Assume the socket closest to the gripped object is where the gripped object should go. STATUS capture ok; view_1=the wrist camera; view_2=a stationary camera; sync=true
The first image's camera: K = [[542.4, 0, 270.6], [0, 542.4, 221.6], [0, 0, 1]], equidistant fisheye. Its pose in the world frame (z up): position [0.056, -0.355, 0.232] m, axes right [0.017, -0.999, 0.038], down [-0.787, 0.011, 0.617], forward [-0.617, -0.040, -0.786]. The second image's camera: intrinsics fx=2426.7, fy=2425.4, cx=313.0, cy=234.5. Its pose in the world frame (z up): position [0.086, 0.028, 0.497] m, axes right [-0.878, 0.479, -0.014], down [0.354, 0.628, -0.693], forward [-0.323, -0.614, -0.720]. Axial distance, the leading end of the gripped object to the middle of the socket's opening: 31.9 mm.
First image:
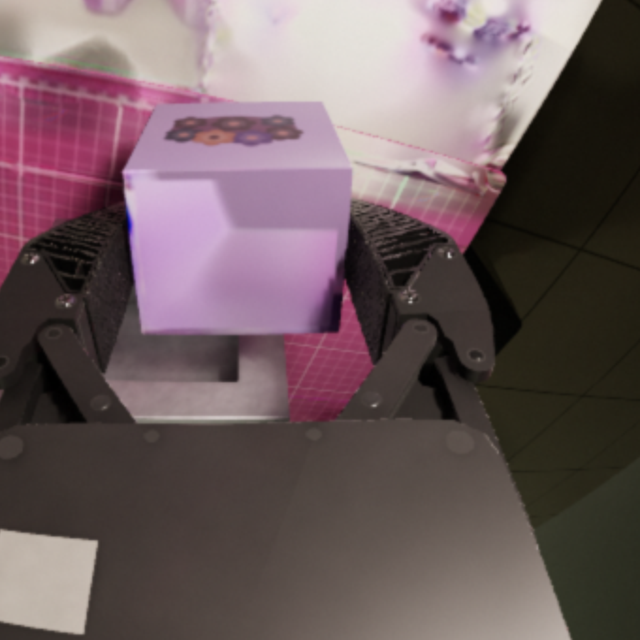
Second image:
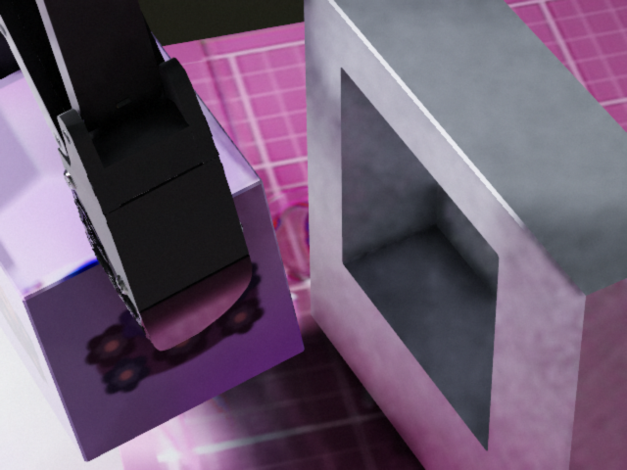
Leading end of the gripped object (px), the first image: x=240, y=281
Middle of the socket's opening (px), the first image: x=156, y=317
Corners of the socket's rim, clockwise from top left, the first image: x=93, y=264, x=238, y=264, x=238, y=382, x=62, y=378
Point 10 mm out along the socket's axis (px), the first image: x=153, y=301
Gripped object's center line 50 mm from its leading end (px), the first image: x=237, y=159
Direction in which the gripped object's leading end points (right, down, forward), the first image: [-0.01, 0.87, 0.49]
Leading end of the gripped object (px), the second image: x=223, y=180
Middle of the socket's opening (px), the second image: x=414, y=260
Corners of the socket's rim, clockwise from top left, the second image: x=340, y=65, x=499, y=256, x=487, y=452, x=342, y=263
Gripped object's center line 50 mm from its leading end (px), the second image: x=39, y=275
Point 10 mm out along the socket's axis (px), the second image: x=378, y=275
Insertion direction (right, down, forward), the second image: [0.88, -0.35, 0.32]
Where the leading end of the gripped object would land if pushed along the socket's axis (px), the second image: x=338, y=135
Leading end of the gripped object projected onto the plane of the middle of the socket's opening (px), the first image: x=242, y=334

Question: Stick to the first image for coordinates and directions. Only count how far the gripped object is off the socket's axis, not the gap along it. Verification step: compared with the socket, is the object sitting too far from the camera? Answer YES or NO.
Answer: NO

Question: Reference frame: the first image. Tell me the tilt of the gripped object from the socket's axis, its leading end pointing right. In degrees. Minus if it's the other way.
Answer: -1

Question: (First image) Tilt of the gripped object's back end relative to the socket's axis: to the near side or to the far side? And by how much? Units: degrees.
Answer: Far side, 9°

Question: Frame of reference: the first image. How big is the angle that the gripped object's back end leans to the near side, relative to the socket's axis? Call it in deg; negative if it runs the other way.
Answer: -9

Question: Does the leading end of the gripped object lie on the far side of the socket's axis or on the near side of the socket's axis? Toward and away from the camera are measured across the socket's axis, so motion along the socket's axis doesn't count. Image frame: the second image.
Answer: Far side

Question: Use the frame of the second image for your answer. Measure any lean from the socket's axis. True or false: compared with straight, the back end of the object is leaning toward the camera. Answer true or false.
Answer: false

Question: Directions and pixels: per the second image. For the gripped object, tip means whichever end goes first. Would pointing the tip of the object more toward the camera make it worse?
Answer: Yes
